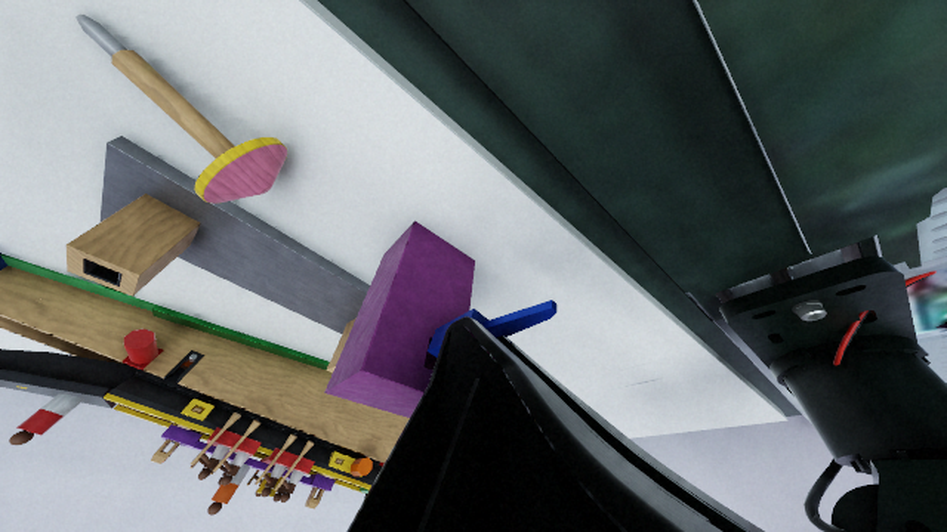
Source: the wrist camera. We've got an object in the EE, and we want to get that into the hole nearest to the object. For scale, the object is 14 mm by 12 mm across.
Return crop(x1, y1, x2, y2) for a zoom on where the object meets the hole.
crop(360, 240, 530, 410)
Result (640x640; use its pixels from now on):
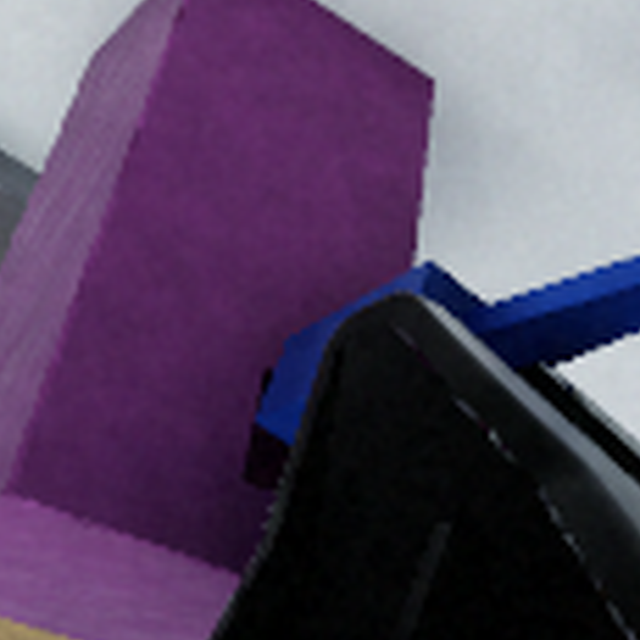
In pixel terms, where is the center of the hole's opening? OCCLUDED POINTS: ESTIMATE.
(308, 445)
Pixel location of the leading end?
(315, 408)
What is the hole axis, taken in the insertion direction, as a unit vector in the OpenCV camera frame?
[-0.65, 0.47, 0.59]
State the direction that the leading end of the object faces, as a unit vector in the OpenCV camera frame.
[-0.65, 0.46, 0.61]
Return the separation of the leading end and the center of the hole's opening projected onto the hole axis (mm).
3.9
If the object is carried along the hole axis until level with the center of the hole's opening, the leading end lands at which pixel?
(296, 418)
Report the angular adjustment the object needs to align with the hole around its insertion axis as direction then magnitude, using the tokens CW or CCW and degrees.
CCW 10
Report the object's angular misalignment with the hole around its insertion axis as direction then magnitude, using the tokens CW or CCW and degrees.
CW 10
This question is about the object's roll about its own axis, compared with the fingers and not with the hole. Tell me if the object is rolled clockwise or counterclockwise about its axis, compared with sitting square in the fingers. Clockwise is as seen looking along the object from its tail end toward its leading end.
Clockwise
